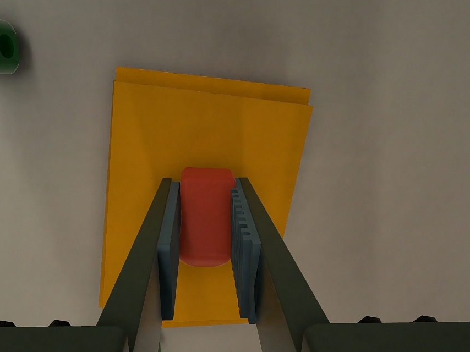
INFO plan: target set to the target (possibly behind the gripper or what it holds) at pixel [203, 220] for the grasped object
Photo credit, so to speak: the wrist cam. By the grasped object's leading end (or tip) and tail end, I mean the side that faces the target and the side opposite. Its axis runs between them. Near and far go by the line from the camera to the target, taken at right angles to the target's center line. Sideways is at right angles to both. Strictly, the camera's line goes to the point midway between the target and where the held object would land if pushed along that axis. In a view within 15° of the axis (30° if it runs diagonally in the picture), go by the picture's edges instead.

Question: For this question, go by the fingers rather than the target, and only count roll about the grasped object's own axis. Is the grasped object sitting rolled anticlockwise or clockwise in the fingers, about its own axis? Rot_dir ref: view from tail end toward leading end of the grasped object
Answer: clockwise
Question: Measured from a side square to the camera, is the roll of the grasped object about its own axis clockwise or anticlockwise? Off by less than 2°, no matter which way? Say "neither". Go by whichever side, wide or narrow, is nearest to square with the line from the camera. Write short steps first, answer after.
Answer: Across its leading end, its midline runs from x=179, y=208 to x=229, y=209
Square to the camera, that would run from x=180, y=210 to x=229, y=207
So it's rolled about 7° clockwise
Answer: clockwise
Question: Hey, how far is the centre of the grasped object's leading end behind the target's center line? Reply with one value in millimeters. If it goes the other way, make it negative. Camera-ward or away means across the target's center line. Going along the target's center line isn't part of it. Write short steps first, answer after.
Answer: Leading end at x=204, y=208, target at x=203, y=220
Gap along the axis ≈ 4.7 mm
Pushed straight on, it lands at x=202, y=204
Its miss has a component of 14.5 px toward the viewer
Scale that way ≈ 2.2 px/mm
Offset = 14.5 / 2.2 = 6.6 mm
Answer: -6.6
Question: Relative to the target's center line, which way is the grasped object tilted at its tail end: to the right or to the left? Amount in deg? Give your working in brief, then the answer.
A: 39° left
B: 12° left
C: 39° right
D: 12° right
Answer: Leading end at x=204, y=208
10 mm back along its center line: x=205, y=222
If it were straight, that would be at x=211, y=219
The difference has a component of 5.9 px to the left
At about 2.77 px/mm, that's 5.9 / 2.77 = 2.1 mm
Its tail end leans asin(2.1 / 10) = 12° that way, so its leading end points to the right
Answer: B
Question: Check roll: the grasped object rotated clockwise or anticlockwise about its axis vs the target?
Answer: anticlockwise
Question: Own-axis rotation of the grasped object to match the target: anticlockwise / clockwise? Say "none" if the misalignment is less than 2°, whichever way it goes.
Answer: clockwise
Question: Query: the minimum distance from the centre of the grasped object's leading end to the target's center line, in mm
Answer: 7.2 mm
